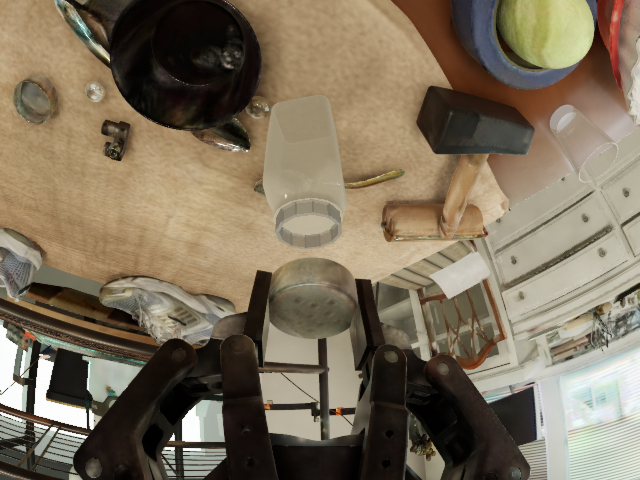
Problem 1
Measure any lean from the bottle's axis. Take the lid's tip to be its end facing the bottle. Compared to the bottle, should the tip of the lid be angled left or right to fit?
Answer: Left.
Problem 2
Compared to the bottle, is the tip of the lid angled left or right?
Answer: Right.
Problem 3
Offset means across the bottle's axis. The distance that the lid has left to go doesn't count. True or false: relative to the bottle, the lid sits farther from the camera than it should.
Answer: False
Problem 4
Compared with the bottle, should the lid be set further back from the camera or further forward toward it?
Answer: Further back
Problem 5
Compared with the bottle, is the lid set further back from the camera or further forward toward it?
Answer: Further forward
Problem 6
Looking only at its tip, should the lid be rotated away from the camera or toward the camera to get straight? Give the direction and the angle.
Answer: Toward the camera, 22.1°
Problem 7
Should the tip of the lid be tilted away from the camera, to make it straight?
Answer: No
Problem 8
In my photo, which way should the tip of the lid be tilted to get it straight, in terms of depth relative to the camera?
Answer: Toward the camera
